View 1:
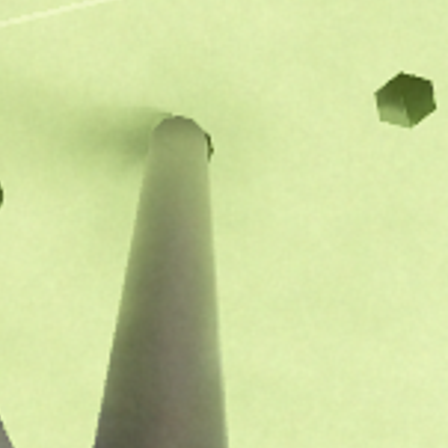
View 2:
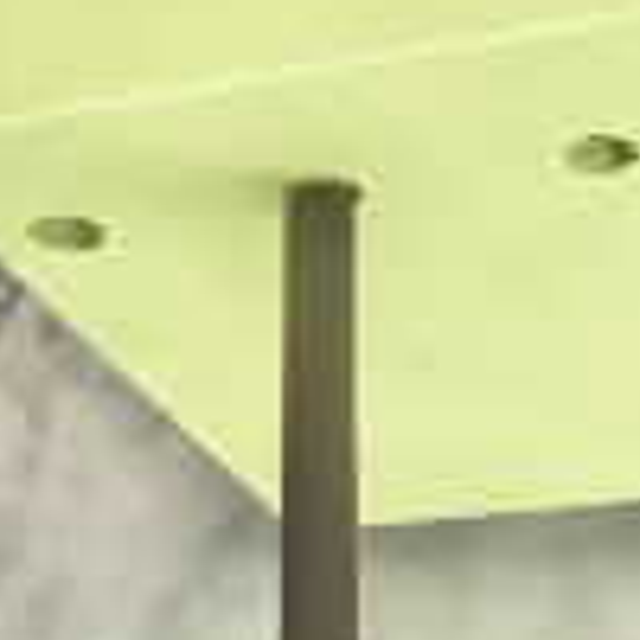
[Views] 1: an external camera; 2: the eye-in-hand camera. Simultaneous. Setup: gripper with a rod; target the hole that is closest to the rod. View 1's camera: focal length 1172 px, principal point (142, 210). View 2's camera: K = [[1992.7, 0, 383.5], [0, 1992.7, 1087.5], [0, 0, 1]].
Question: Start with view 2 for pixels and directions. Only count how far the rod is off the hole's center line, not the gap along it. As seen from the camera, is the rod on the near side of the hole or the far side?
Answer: near
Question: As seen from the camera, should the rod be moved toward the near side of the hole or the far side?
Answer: far
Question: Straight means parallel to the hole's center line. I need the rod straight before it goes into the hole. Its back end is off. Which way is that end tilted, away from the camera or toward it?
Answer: Toward the camera.
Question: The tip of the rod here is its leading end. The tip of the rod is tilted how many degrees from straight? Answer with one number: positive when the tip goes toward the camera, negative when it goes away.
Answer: -18°
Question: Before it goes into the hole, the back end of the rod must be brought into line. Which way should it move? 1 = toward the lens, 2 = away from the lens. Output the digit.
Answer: 2
